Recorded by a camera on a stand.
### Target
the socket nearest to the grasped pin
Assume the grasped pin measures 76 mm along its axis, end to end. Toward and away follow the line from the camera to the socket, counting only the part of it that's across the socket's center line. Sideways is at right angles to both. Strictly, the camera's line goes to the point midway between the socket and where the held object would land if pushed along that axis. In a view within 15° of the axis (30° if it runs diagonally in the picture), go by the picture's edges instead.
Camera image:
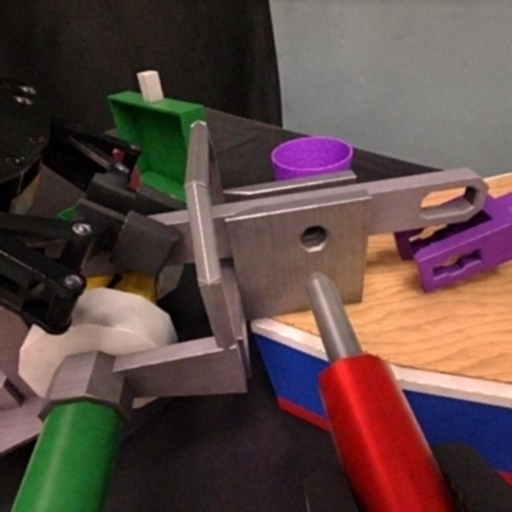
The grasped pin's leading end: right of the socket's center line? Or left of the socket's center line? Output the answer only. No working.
left

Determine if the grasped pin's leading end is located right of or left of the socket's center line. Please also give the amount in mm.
4.1 mm left

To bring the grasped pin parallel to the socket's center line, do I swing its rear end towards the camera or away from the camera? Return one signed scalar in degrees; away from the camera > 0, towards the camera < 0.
-3

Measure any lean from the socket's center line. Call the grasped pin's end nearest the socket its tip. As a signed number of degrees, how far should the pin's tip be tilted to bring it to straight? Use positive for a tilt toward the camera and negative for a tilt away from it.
-3°

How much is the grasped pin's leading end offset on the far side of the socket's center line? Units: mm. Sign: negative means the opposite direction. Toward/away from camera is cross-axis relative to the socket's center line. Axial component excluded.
-4.0

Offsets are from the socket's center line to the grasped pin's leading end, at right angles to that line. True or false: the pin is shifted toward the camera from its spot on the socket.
True
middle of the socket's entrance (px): (314, 238)
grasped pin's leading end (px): (315, 276)
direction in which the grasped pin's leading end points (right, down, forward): [-0.13, -0.64, 0.76]
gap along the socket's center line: 22.7 mm
